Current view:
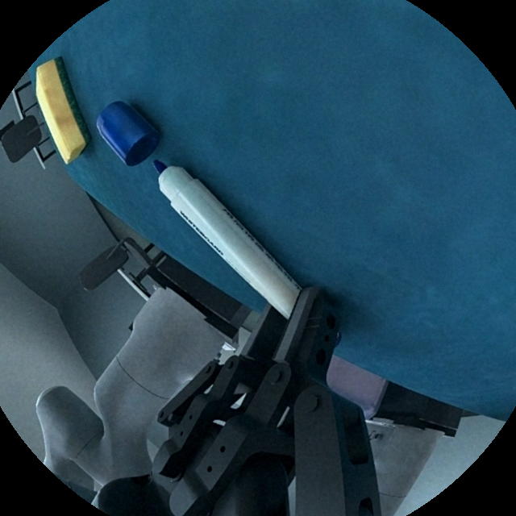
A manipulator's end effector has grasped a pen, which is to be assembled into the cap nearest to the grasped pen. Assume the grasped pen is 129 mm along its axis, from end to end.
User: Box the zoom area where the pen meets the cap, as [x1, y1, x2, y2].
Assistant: [90, 120, 190, 220]
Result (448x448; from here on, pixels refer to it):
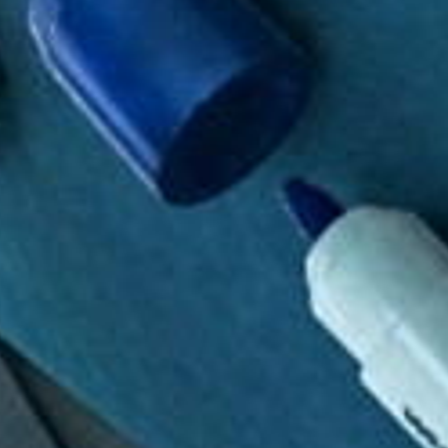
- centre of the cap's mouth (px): (238, 134)
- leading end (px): (288, 184)
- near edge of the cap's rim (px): (216, 110)
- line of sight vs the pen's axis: 66 deg
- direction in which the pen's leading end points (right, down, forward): [-0.67, -0.69, -0.26]
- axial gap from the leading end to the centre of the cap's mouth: 7.1 mm
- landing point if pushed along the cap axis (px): (247, 140)
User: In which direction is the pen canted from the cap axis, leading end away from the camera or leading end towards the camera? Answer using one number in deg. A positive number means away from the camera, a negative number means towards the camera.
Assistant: 1
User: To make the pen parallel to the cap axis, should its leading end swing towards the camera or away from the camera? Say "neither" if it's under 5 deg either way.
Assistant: neither
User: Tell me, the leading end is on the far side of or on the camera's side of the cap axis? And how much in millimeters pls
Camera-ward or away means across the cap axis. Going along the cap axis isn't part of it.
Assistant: far side, 2.3 mm
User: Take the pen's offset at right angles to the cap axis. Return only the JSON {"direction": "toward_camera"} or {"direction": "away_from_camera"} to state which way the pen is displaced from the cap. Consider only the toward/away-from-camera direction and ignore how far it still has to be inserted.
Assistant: {"direction": "away_from_camera"}
